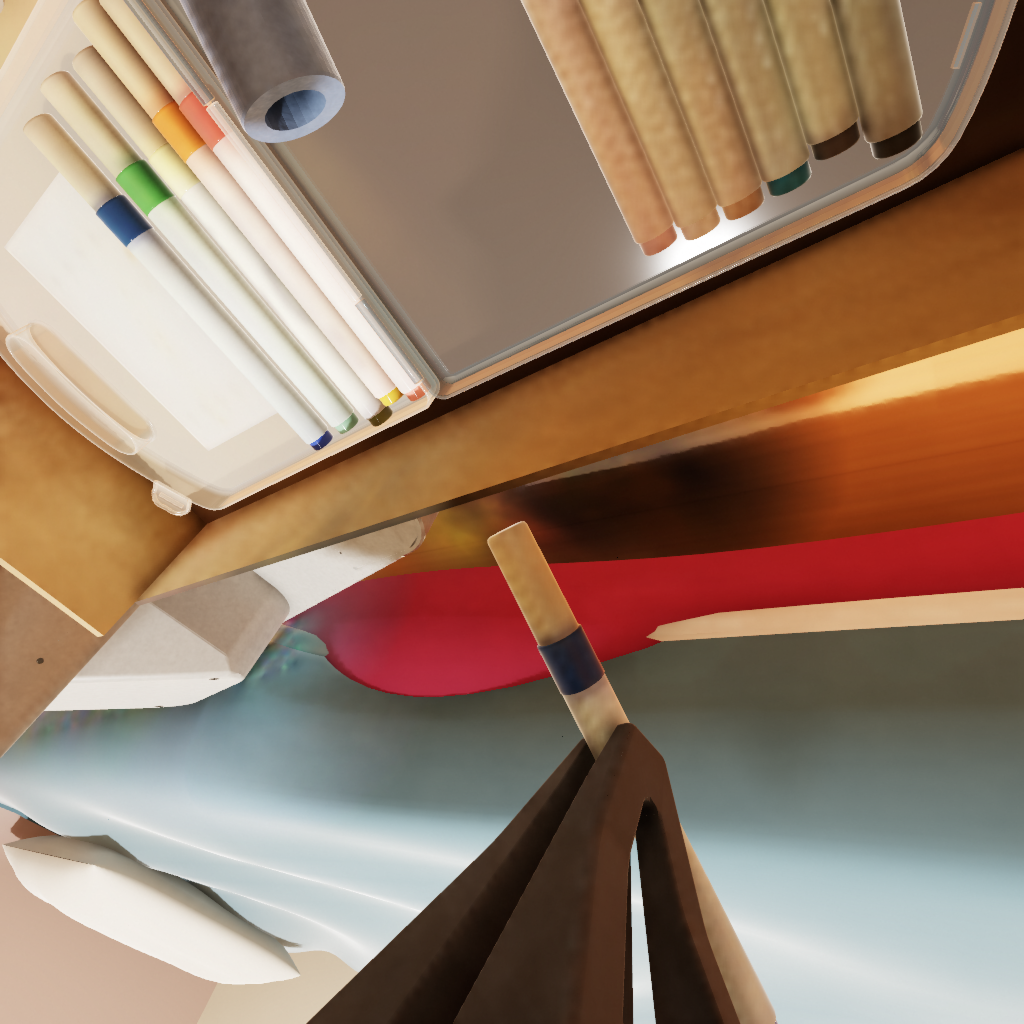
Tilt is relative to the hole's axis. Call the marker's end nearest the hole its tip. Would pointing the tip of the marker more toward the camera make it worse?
No
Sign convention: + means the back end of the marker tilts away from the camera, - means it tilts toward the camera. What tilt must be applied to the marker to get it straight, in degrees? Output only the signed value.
+11
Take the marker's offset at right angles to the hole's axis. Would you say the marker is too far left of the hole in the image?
No
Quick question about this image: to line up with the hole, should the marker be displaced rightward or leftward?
It should be displaced leftward.
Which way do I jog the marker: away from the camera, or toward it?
toward
